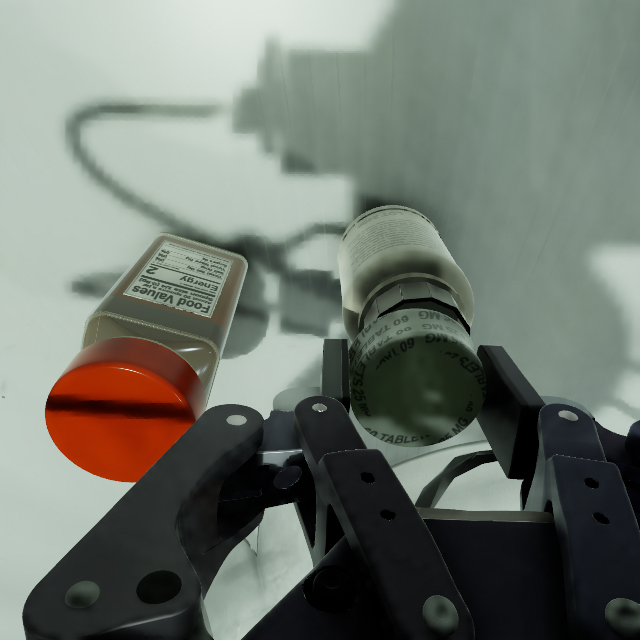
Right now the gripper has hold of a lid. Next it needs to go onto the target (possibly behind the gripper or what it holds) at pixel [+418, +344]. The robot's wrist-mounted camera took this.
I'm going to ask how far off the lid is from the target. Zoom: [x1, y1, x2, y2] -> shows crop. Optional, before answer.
[300, 210, 550, 460]
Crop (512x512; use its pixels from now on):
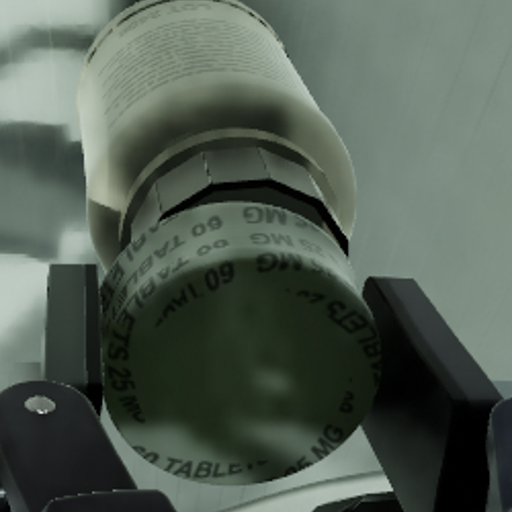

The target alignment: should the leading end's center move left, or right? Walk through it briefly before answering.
Leading end at (226, 320), target at (242, 275)
Gap along the axis ≈ 10.4 mm
Pushed straight on, it lands at (216, 285)
Its miss has a component of 27.8 px left
Scale that way ≈ 6.46 px/mm
Offset = 27.8 / 6.46 = 4.3 mm
=> right

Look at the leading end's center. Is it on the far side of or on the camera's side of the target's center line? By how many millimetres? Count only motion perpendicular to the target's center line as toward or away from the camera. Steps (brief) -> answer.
Leading end at (226, 320), target at (242, 275)
Gap along the axis ≈ 10.4 mm
Pushed straight on, it lands at (216, 285)
Its miss has a component of 2.0 px away from the camera
Scale that way ≈ 5.49 px/mm
Offset = 2.0 / 5.49 = 0.4 mm
=> 0.4 mm to the far side

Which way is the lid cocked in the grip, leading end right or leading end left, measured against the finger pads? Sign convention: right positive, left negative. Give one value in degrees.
0

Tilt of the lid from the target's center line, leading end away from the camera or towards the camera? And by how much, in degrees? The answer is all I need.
0°

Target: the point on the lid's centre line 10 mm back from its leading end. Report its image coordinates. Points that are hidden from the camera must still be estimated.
(236, 358)

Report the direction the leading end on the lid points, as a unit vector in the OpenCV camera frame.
[0.00, -0.46, 0.89]

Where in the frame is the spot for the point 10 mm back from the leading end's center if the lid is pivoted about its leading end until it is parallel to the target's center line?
(237, 358)

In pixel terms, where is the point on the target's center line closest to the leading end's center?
(254, 310)
